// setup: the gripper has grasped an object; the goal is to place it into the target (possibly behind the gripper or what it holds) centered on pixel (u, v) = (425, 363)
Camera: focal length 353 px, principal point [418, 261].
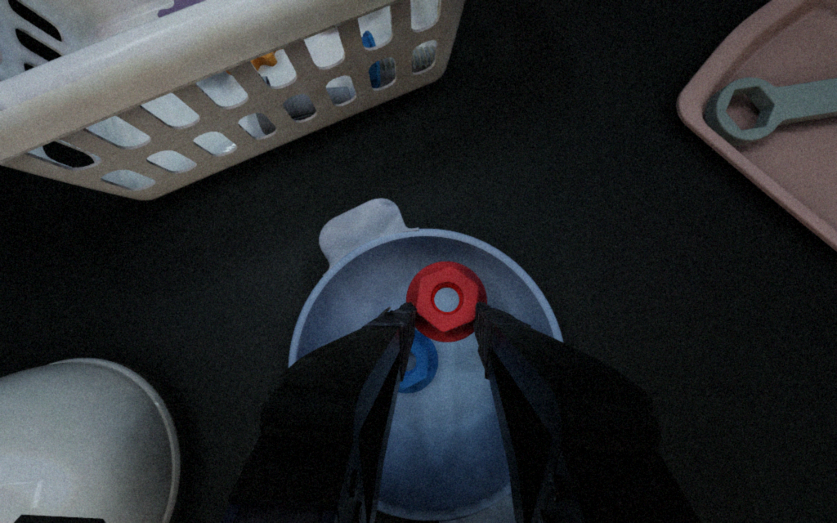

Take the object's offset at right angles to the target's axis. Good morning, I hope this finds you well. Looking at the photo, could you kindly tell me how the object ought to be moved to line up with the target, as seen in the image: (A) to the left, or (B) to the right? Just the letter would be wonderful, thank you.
A
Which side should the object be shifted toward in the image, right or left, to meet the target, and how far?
Left, 9 mm
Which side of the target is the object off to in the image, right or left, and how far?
Right, 9 mm
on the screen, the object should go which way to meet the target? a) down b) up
a
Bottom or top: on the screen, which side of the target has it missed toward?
top
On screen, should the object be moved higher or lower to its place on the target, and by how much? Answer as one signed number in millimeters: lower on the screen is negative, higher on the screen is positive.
-26 mm
